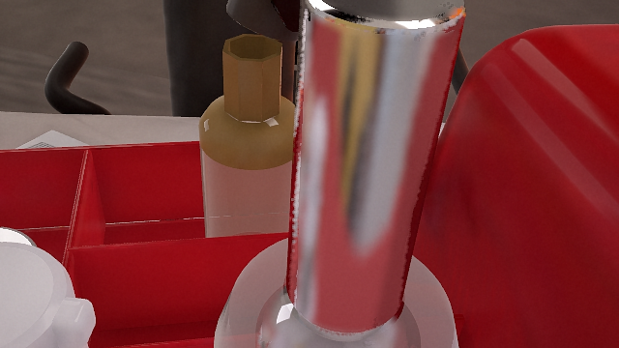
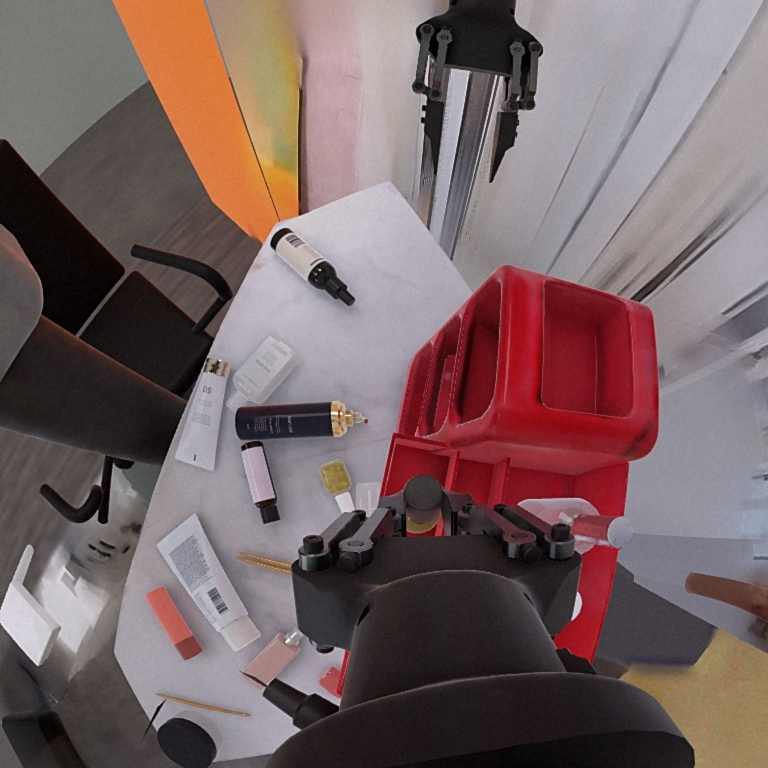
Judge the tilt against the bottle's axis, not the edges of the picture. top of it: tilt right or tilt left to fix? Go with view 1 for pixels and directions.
left
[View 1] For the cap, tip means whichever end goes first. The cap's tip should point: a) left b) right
b
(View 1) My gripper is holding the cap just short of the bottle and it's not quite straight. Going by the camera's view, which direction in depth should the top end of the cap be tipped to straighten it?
Toward the camera
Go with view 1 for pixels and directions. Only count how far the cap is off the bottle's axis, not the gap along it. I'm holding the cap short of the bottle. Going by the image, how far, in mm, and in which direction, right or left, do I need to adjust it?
2.8 mm, left
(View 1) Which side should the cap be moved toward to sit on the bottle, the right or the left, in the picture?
left
